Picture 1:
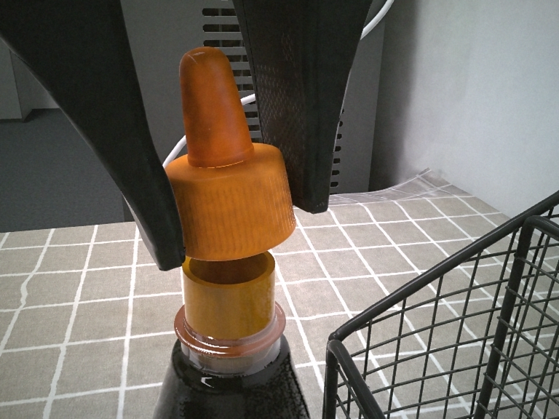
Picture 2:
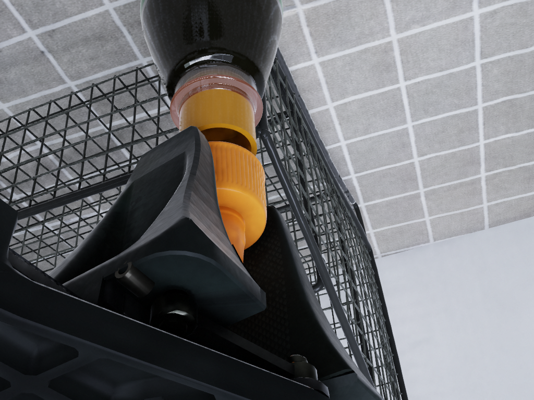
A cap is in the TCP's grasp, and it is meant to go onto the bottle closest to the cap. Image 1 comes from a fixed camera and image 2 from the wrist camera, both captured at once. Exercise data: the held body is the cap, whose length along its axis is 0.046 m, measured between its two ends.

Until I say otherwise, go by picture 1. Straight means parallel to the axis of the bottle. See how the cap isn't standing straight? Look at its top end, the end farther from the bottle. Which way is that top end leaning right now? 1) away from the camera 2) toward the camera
1

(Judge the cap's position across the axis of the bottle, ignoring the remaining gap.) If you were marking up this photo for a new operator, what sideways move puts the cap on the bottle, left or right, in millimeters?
Left, 2 mm

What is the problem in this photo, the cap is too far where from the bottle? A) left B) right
B

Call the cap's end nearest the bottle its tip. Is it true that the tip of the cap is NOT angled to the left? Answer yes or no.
yes

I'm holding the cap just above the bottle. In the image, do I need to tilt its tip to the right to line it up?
No

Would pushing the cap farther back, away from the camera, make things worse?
No

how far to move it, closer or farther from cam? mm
farther, 2 mm
